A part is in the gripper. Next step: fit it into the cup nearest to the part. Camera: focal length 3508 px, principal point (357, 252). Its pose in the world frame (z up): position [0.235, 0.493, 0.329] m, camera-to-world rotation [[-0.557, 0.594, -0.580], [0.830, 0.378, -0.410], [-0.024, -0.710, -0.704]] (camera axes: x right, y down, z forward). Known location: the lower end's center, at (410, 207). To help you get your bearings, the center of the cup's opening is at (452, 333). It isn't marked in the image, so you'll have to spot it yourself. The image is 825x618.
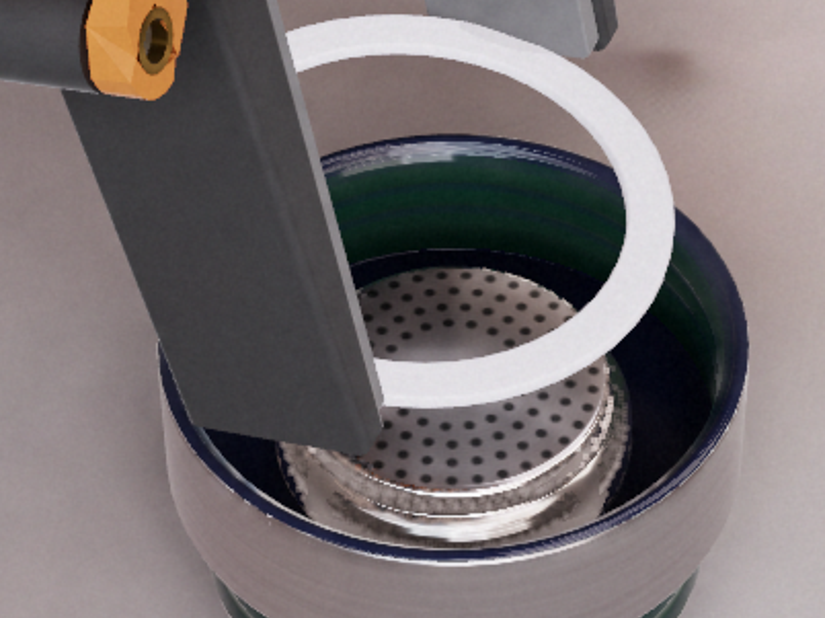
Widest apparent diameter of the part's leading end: 527 px
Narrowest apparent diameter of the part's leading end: 383 px
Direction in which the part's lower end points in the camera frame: [-0.06, 0.67, 0.74]
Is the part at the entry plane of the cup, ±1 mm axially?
No
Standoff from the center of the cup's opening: 19 mm
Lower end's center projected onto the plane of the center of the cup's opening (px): (412, 325)
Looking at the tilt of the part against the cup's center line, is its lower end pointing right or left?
Left
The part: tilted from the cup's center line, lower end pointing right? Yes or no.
No
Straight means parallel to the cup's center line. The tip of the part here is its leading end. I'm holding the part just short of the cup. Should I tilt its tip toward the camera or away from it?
Toward the camera.
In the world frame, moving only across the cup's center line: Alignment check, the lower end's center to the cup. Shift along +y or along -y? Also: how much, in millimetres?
+y, 5 mm
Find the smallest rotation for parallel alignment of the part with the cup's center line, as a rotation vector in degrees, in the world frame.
[5, 0, 0]
